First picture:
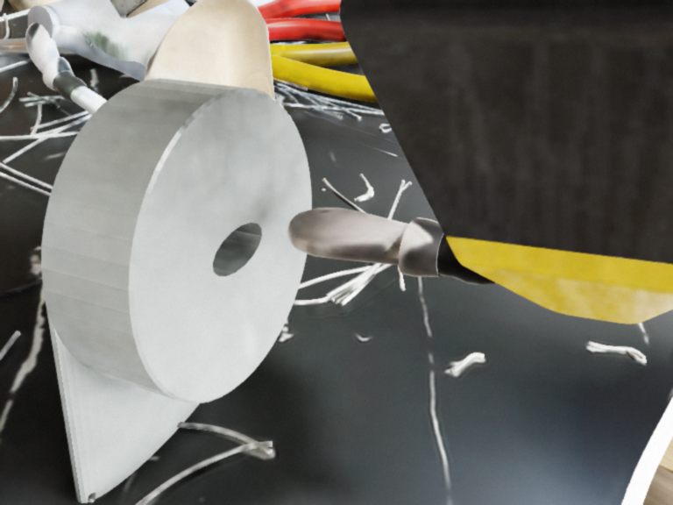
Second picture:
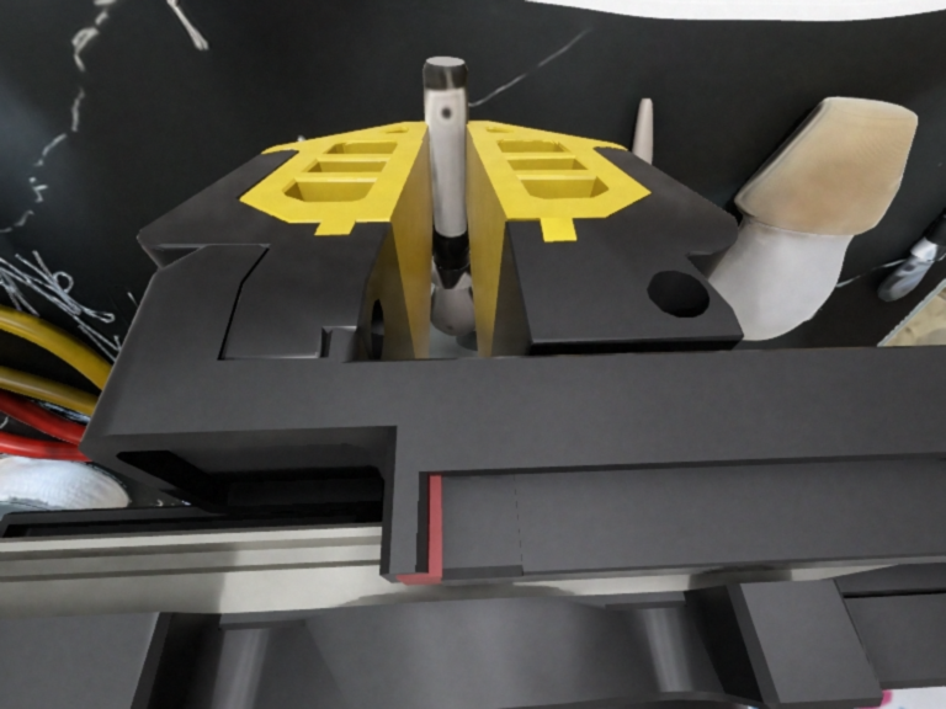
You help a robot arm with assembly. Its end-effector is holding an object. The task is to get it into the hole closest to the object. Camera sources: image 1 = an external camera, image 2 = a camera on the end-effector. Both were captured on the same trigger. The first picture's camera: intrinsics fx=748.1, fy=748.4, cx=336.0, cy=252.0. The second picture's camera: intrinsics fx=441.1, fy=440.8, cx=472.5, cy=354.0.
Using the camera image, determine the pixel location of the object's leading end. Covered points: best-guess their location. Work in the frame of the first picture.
(292, 225)

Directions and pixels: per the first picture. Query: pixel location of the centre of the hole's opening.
(238, 249)

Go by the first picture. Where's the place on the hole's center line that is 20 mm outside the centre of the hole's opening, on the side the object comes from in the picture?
(322, 267)

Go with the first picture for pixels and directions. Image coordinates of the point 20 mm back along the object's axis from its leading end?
(377, 240)

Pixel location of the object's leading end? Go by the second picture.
(455, 332)

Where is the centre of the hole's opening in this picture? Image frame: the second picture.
(481, 340)

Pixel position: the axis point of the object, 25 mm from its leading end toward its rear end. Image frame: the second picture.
(453, 281)

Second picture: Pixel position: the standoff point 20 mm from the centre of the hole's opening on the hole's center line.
(484, 304)

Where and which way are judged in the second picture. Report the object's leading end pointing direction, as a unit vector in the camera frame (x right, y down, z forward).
[-0.02, 0.56, 0.83]

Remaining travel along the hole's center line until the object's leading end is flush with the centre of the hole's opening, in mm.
7.9 mm

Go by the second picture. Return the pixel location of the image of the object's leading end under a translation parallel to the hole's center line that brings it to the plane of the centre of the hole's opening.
(455, 346)

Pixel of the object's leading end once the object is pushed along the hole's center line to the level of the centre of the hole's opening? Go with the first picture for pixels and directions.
(260, 219)

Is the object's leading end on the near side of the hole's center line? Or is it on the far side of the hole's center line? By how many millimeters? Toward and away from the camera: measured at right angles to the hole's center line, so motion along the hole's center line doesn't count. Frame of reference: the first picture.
6.6 mm to the far side

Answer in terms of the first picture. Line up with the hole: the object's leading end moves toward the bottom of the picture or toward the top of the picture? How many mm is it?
7.3 mm down

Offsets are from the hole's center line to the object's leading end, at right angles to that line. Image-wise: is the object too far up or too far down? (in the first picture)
Too far up

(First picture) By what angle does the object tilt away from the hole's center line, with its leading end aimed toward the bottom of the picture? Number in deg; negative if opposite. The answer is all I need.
+1
